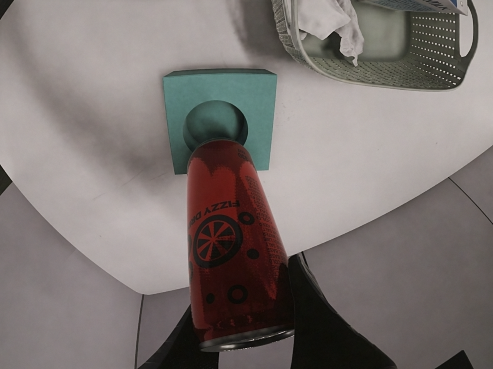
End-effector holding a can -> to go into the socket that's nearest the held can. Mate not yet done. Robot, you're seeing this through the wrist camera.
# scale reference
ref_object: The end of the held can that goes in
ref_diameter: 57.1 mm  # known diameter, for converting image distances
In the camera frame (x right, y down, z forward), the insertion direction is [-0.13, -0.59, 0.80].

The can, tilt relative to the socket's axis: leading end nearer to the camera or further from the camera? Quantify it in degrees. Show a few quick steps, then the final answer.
If it were straight, the can would be seen about 30° from end-on
It's seen about 36° from end-on
Its rear end leans 36 - 30 = 6° further from the camera, so its leading end points nearer to the camera
Answer: 6° nearer
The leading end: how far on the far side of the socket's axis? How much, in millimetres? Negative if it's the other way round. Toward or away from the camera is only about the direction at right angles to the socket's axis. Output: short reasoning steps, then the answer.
Leading end at (219, 162), socket at (215, 131)
Gap along the axis ≈ 10.5 mm
Pushed straight in, it lands at (219, 157)
Its miss has a component of 25.4 px further from the camera
Scale that way ≈ 0.99 px/mm
Offset = 25.4 / 0.99 = 25.7 mm
Answer: 25.7
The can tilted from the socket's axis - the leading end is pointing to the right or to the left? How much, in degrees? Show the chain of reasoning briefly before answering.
Leading end at (219, 162)
50 mm back along its center line: (226, 202)
If it were straight, that would be at (221, 198)
The difference has a component of 4.9 px to the right
At about 1.4 px/mm, that's 4.9 / 1.4 = 3.5 mm
Its rear end leans asin(3.5 / 50) = 4° that way, so its leading end points to the left
Answer: 4° left
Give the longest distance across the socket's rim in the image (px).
65
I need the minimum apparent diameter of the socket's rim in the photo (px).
60
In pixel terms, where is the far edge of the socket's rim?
(216, 160)
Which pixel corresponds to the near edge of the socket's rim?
(214, 100)
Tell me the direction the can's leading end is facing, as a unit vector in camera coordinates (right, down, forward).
[-0.20, -0.65, 0.73]
